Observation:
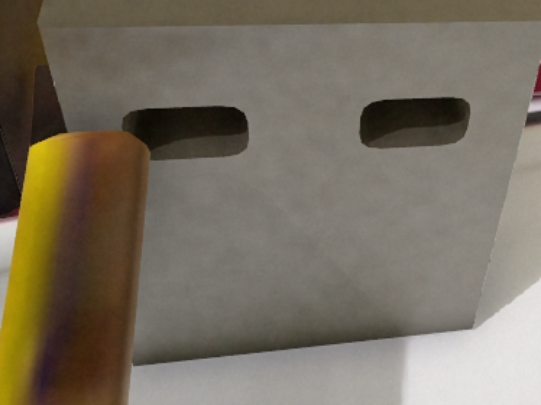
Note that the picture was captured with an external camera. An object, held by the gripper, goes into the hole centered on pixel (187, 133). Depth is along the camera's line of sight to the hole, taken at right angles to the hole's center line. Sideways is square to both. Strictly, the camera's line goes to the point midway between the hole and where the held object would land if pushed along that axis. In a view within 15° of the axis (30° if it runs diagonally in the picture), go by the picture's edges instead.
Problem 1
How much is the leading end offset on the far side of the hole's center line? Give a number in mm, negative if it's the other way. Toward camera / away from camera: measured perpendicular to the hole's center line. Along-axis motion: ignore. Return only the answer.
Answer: -6.3
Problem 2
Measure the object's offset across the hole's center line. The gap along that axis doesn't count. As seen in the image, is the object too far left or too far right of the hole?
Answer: Too far left
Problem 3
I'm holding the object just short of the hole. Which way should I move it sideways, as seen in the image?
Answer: Right.
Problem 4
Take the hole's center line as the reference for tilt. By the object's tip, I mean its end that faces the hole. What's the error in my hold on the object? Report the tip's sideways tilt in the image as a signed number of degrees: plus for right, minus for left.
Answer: -3°
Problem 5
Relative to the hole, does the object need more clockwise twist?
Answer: Yes.
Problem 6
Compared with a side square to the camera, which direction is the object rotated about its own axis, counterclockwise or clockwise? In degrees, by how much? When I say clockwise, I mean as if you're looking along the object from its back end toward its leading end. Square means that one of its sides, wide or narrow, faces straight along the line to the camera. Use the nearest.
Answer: Counterclockwise, 15°
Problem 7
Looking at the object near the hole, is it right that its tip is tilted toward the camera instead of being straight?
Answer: Yes
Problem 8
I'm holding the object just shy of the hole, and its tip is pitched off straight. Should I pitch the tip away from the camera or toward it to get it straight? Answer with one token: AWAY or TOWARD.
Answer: AWAY
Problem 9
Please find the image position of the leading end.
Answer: (93, 138)
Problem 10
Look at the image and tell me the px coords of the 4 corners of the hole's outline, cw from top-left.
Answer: (117, 109), (246, 104), (250, 155), (128, 161)
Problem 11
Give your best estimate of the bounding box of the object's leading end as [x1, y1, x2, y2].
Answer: [37, 125, 147, 150]
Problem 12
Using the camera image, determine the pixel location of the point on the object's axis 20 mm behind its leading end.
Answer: (74, 292)
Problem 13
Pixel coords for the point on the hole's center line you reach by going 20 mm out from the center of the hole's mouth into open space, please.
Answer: (174, 254)
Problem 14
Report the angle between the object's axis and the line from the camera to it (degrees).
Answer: 68°
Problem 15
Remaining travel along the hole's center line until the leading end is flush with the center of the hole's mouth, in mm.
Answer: 6.7 mm
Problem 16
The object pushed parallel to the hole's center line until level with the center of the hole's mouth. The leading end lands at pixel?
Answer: (101, 99)
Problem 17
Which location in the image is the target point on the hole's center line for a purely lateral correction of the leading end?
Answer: (183, 171)
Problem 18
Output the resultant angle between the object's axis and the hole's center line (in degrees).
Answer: 16°
